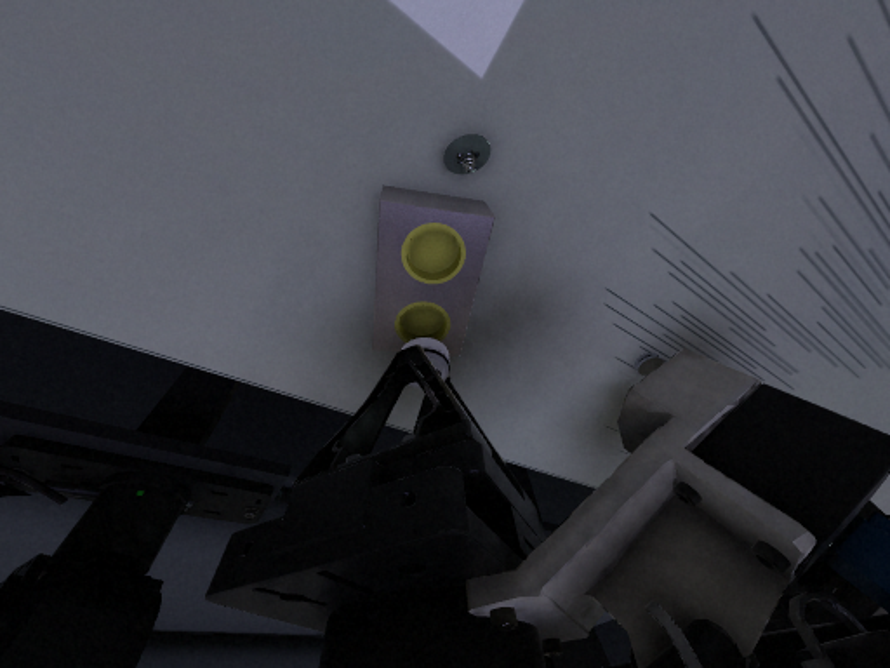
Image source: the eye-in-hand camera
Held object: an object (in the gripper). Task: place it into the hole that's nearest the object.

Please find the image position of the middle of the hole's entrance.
x=422, y=325
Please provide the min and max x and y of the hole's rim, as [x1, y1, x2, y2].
[398, 305, 446, 344]
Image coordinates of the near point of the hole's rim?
x=421, y=305
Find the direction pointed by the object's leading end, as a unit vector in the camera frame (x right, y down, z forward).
[-0.06, -0.61, 0.79]
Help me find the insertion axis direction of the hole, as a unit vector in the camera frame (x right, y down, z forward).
[-0.09, -0.60, 0.80]
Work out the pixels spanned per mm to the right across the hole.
1.7
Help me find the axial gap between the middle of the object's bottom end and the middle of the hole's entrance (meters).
0.020 m
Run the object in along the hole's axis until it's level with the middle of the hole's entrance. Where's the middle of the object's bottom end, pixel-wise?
x=423, y=334
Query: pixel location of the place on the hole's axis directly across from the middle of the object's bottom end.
x=424, y=347
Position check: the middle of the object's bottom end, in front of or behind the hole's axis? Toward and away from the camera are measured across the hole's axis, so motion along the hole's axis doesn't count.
Behind
